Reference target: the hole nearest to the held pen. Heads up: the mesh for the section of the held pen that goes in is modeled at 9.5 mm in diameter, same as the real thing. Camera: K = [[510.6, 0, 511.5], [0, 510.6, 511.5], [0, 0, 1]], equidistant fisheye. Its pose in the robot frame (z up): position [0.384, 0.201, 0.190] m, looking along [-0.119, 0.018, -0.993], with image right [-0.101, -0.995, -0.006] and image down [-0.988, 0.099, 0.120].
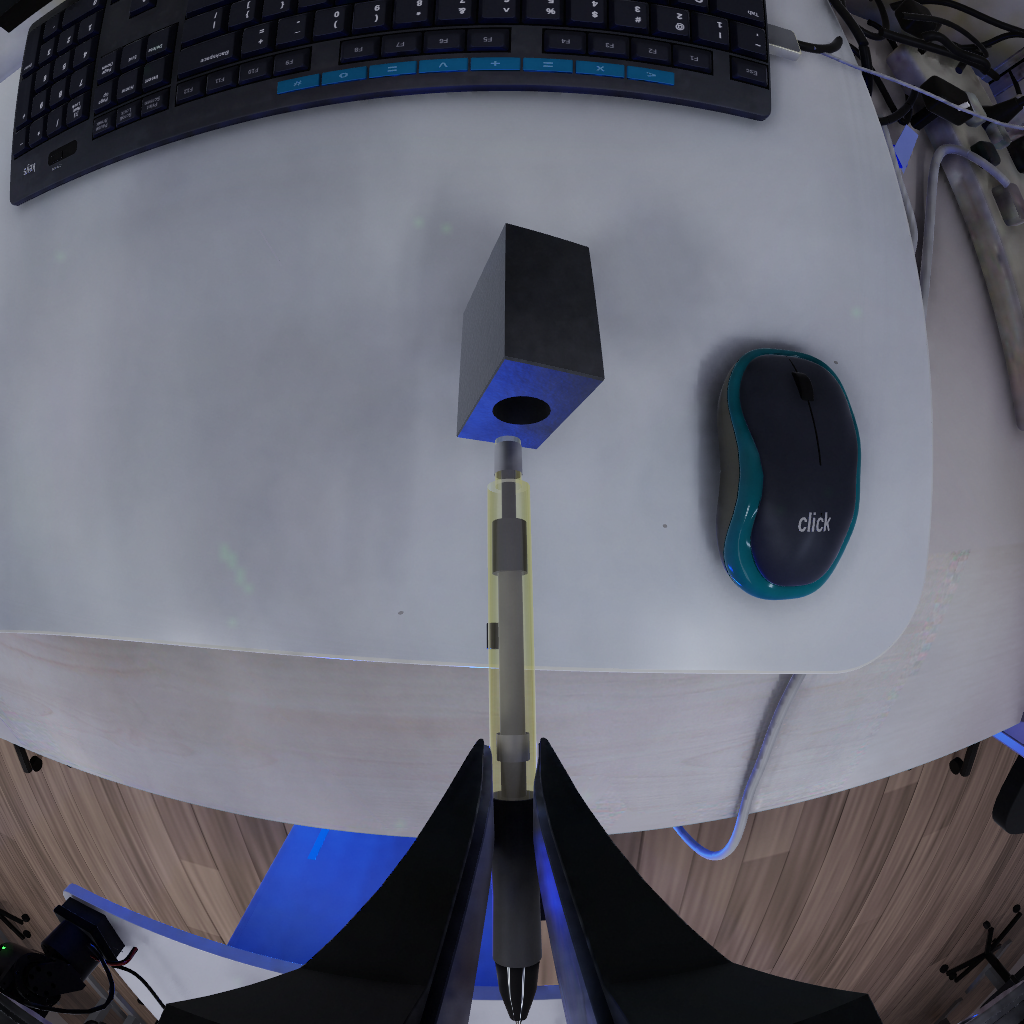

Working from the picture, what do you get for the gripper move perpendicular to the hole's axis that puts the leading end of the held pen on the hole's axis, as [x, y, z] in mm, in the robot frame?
[0.7, -3.3, 2.2]
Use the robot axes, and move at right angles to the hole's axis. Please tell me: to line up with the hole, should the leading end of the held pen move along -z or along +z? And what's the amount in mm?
+z, 2 mm
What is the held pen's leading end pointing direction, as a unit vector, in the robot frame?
[0.90, -0.07, -0.42]
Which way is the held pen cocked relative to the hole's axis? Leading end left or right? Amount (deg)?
Left, 1 deg
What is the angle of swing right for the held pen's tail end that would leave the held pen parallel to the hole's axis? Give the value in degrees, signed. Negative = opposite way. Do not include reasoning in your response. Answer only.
-1
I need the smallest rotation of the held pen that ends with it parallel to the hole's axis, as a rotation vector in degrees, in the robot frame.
[0, 0, -1]
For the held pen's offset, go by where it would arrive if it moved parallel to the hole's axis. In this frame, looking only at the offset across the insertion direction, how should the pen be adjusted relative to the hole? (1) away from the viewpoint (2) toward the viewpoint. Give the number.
2
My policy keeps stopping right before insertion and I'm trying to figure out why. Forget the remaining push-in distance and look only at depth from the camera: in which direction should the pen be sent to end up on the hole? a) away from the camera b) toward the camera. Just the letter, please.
b
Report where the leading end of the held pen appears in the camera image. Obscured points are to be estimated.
[507, 441]
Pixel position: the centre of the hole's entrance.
[521, 411]
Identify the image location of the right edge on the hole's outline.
[550, 411]
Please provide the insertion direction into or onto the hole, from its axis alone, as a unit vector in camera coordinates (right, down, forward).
[0.00, -0.95, 0.31]
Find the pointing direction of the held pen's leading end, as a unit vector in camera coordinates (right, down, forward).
[-0.02, -0.95, 0.31]
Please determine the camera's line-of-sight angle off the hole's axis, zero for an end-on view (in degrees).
61 deg
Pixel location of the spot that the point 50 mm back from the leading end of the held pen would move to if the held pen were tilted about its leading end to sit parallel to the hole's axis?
[507, 662]
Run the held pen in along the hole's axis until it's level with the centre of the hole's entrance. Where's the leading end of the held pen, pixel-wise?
[507, 416]
